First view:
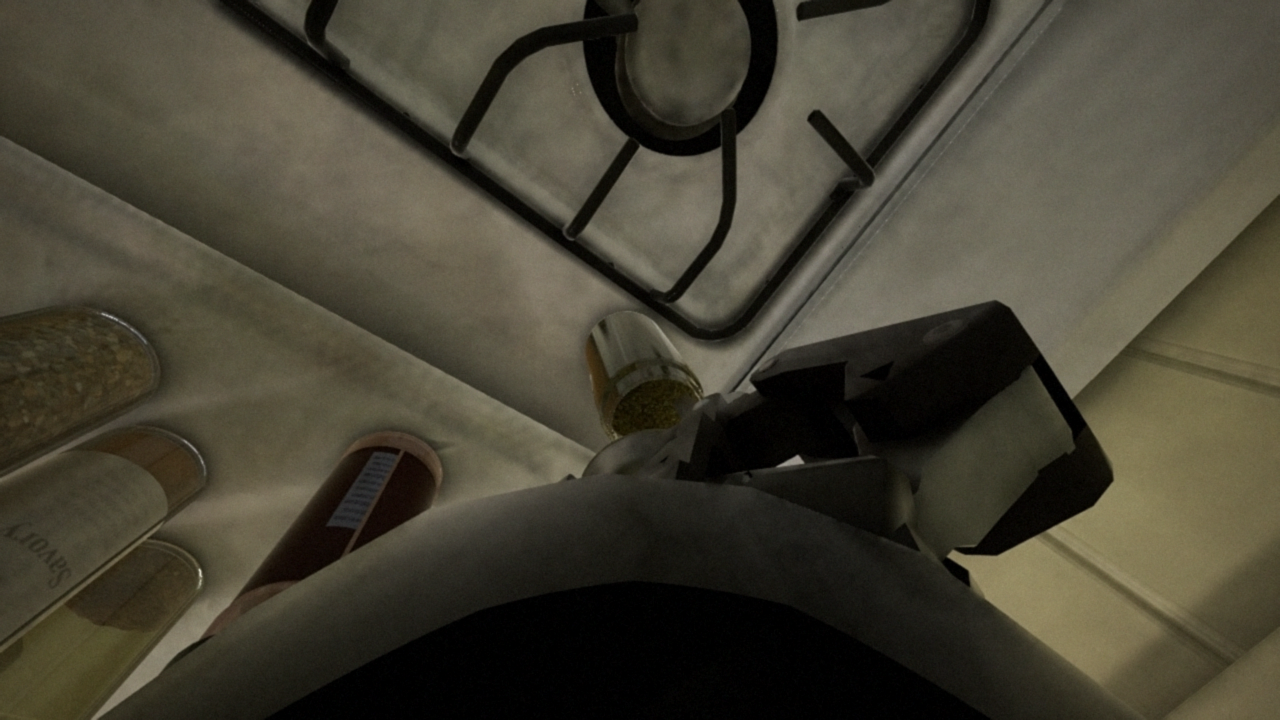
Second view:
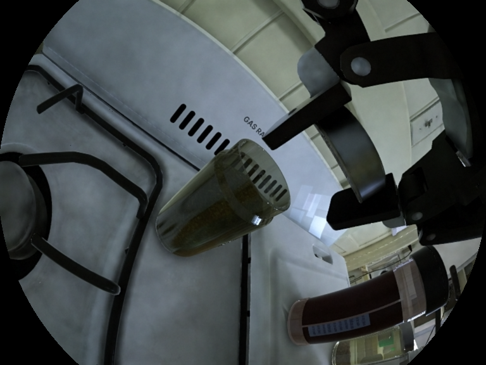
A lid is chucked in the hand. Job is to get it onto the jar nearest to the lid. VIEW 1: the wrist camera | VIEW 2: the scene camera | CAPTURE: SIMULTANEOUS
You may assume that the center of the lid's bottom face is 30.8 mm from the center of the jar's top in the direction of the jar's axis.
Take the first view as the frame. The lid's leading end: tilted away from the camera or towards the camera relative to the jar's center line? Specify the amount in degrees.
1° towards

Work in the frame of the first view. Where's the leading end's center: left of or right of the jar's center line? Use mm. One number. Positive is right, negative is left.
-11.8

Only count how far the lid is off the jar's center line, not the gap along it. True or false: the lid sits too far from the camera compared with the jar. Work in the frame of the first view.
True

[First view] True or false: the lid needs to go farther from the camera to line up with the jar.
False

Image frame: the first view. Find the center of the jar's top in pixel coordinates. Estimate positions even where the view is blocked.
(659, 422)

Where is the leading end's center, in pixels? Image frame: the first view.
(648, 488)

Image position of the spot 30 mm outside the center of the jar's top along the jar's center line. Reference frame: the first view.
(679, 467)

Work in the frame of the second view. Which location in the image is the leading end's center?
(335, 158)

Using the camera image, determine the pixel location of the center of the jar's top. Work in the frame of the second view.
(267, 172)

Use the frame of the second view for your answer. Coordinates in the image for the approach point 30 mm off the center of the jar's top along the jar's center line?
(320, 137)

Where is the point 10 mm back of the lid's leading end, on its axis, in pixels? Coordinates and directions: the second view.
(353, 146)

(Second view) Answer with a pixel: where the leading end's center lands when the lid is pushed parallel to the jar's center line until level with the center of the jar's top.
(282, 190)

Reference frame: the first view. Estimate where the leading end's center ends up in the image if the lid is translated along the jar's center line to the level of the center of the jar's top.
(633, 439)
